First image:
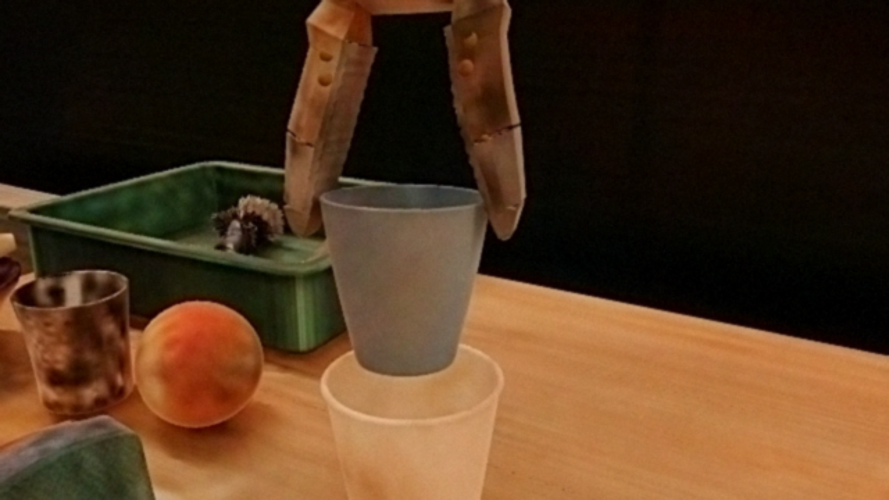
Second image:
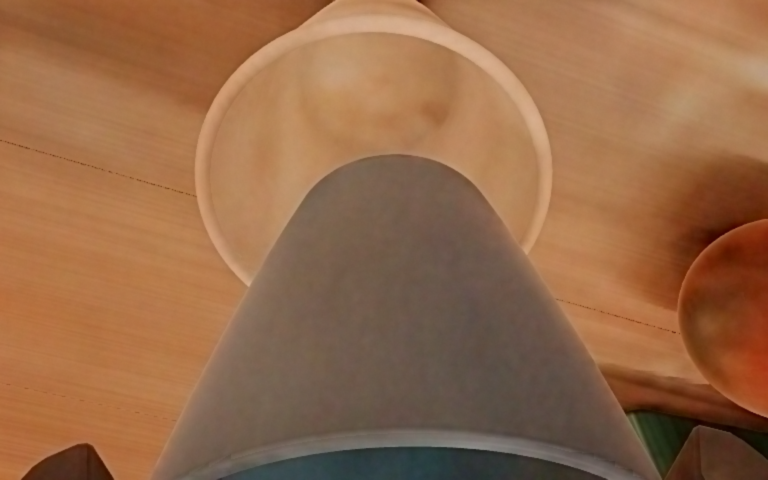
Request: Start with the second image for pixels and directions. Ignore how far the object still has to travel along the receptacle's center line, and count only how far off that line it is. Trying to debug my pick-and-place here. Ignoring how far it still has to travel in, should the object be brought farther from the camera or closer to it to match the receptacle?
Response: Closer
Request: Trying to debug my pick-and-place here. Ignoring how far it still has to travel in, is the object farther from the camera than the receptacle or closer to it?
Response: Farther
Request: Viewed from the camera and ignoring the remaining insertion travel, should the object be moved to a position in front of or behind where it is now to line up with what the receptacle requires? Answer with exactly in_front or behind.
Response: in_front
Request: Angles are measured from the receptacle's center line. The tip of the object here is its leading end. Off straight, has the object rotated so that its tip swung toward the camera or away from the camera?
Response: Toward the camera
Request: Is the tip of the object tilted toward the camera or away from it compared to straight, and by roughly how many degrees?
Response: Toward the camera, 5.7°
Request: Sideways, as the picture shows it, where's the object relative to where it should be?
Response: Too far right
